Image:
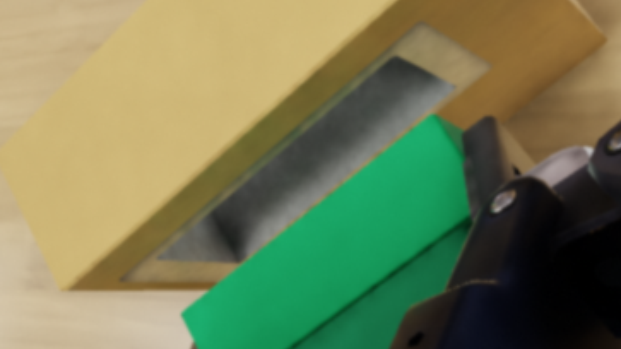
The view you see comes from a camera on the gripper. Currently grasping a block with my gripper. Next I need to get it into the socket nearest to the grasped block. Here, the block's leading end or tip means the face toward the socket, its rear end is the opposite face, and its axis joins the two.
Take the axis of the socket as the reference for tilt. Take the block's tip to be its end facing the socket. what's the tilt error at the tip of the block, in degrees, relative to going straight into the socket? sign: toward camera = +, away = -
-3°
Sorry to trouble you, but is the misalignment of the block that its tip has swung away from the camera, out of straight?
Yes
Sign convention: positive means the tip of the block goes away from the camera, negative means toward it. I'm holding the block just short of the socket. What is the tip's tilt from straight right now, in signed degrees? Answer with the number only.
3
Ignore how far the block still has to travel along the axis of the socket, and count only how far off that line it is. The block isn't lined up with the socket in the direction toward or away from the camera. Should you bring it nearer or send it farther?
Farther
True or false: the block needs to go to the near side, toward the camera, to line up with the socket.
False
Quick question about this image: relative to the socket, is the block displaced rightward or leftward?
It's displaced leftward.
